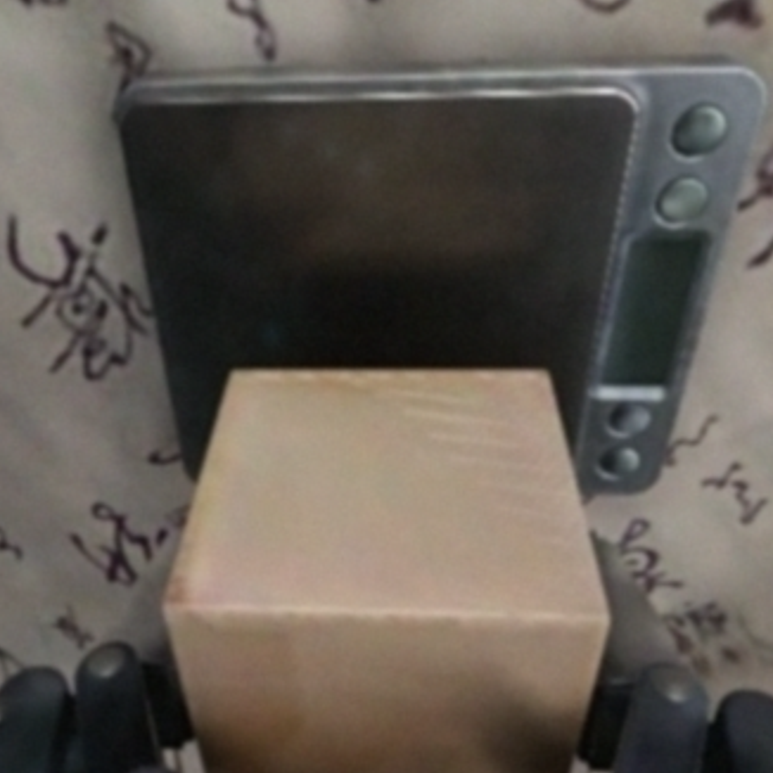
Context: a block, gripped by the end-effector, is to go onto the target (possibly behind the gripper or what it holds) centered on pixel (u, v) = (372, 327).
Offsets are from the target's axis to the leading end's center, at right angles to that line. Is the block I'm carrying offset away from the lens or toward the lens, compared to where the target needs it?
It's offset away from the lens.
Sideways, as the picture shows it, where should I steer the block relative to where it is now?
Further left
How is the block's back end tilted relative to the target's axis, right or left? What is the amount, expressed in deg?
0 deg
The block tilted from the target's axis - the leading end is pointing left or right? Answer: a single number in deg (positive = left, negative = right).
0
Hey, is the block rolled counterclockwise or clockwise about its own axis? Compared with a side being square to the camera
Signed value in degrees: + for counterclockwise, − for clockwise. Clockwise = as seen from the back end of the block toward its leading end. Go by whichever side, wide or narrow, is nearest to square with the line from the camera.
1
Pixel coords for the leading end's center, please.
(386, 486)
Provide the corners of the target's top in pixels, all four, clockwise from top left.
(110, 99), (649, 86), (568, 498), (187, 489)
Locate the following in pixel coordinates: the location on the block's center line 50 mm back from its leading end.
(382, 688)
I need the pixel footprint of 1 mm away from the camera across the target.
3.8
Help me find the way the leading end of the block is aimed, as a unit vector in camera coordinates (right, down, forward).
[0.08, -0.62, 0.78]
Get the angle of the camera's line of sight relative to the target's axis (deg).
31 deg
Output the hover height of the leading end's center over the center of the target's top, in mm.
32 mm
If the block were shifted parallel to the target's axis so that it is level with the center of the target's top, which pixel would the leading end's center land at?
(389, 398)
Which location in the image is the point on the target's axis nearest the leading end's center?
(366, 411)
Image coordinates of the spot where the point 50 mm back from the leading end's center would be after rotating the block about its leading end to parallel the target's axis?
(379, 690)
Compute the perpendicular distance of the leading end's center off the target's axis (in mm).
20 mm
